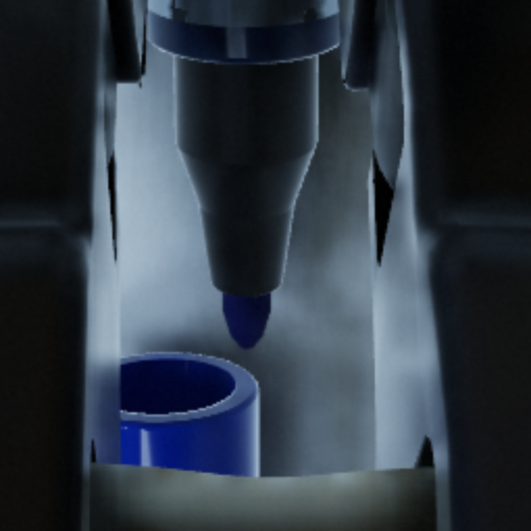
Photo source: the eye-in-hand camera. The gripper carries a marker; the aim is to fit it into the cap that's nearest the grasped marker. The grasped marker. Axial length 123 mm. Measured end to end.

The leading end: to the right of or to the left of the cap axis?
Right

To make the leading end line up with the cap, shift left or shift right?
Left

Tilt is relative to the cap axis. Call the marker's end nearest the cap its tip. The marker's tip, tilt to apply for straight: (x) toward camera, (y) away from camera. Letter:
x

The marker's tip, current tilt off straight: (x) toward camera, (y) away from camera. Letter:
y

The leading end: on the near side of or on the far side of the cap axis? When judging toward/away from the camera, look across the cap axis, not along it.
Far side

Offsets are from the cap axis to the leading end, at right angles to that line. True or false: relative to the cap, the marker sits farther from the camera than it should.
True
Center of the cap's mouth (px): [162, 385]
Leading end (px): [246, 347]
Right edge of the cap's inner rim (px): [236, 384]
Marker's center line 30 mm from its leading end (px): [246, 43]
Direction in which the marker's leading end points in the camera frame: [0.01, 0.97, 0.23]
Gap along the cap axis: 2 mm
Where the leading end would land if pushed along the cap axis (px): [246, 371]
